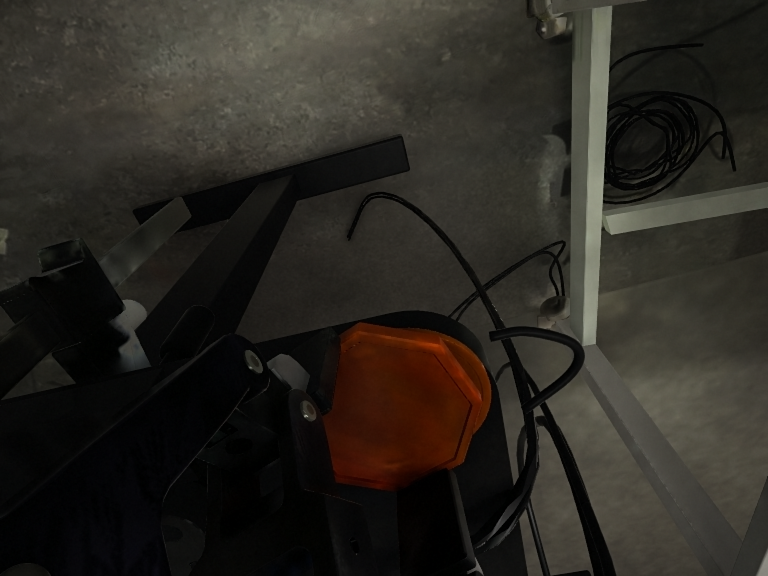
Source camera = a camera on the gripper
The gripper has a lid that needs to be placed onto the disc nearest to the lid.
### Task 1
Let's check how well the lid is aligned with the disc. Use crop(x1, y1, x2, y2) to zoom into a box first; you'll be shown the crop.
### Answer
crop(120, 116, 580, 576)
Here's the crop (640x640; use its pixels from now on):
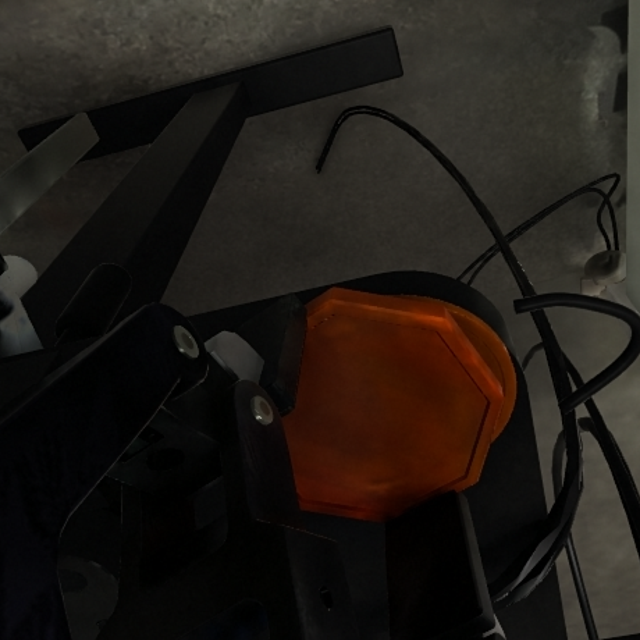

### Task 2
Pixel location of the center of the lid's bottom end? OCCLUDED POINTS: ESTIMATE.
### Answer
(365, 404)

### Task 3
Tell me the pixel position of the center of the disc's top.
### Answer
(394, 401)

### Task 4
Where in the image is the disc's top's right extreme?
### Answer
(517, 394)

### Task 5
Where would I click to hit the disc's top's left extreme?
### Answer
(271, 408)

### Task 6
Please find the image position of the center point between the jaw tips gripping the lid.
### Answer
(352, 409)

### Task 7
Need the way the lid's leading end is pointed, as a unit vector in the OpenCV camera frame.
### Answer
[0.03, -0.39, 0.92]

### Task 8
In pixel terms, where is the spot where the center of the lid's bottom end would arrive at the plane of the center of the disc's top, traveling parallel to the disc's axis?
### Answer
(364, 381)

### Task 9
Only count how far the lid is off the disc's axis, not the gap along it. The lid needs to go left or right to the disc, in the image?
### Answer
Right

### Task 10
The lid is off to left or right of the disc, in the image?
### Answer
Left

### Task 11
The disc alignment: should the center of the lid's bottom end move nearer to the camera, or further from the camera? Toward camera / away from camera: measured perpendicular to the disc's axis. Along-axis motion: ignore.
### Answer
Further

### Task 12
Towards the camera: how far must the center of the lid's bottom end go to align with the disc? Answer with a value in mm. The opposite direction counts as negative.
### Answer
-8.0

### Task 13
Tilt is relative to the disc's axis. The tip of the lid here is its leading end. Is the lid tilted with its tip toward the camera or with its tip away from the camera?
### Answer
It's tilted 7° with its tip away from the camera.

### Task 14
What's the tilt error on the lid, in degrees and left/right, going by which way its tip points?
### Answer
3° right
